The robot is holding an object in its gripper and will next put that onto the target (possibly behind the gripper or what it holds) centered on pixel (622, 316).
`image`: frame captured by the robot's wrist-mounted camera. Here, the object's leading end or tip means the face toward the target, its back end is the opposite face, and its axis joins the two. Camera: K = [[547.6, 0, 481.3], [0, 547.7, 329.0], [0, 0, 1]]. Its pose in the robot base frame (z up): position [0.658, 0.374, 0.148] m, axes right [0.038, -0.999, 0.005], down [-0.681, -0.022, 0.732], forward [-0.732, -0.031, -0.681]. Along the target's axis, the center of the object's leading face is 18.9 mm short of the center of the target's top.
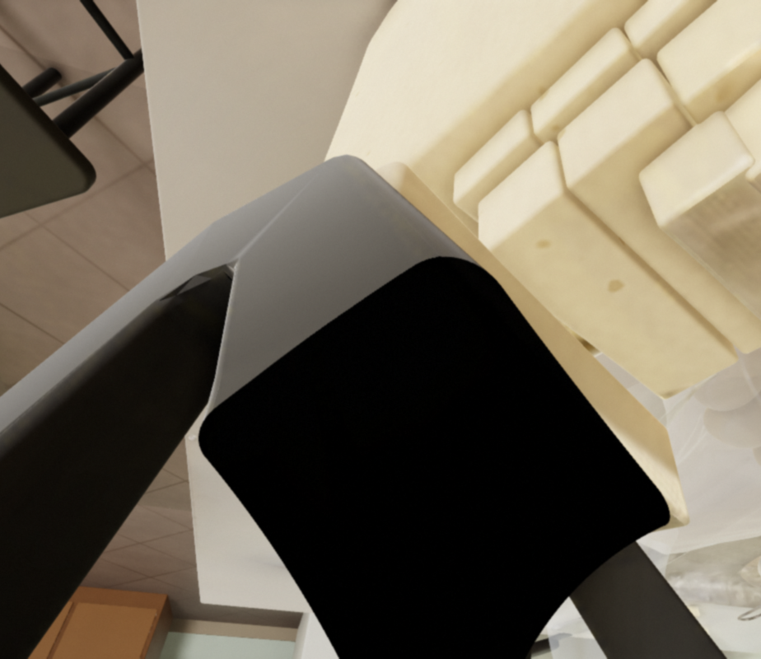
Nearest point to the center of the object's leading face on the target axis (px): (648, 420)
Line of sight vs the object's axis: 48°
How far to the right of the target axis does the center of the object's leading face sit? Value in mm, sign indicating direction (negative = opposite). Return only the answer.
-16.9
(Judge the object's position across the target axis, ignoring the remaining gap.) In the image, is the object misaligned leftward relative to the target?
Yes
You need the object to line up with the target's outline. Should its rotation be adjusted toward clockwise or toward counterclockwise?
It should be adjusted toward counterclockwise.
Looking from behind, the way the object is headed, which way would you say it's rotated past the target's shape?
Clockwise.
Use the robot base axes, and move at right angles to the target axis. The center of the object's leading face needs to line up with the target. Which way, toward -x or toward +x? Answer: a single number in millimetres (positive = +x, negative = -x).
-13.9
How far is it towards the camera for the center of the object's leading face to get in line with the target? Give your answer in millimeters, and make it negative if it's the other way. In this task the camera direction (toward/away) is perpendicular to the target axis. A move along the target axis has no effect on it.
-18.7
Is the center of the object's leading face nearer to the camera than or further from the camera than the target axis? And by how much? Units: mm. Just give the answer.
Nearer, 18.7 mm
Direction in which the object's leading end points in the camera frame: [0.02, -0.72, 0.69]
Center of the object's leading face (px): (492, 346)
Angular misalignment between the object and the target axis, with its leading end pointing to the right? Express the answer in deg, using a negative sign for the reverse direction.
1
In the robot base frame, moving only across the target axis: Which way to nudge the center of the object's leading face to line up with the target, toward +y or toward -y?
-y
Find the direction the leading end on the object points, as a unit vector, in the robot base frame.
[-0.01, -0.02, -1.00]
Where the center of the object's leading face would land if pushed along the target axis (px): (489, 240)
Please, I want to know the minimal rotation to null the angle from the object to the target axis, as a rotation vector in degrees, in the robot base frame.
[1, -1, 0]
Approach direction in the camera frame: [0.00, -0.73, 0.68]
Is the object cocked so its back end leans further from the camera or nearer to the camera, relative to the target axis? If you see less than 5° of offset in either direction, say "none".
none
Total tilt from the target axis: 2°
